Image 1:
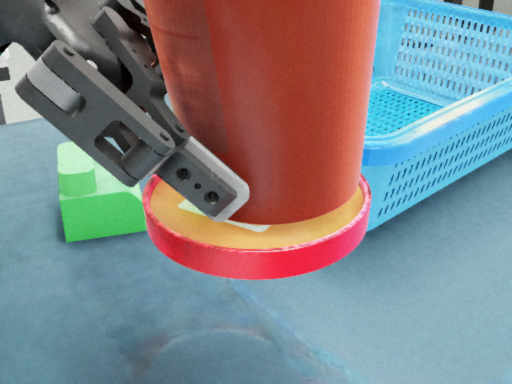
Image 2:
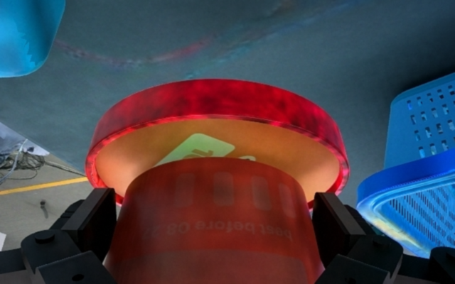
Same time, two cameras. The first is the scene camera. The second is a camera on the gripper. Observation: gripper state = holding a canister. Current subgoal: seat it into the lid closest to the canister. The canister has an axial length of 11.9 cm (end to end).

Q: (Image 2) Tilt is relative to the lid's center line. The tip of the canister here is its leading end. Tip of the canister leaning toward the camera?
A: No
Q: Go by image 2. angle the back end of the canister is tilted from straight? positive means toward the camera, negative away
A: +3.6°
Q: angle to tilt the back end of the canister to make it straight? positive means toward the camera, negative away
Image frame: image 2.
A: -3.6°
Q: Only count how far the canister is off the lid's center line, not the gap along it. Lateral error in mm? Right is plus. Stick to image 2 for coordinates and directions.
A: -0.9 mm
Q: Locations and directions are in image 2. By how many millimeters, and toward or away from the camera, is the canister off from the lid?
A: 9.9 mm away from the camera.
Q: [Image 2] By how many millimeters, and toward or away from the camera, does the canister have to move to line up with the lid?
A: 9.9 mm toward the camera.
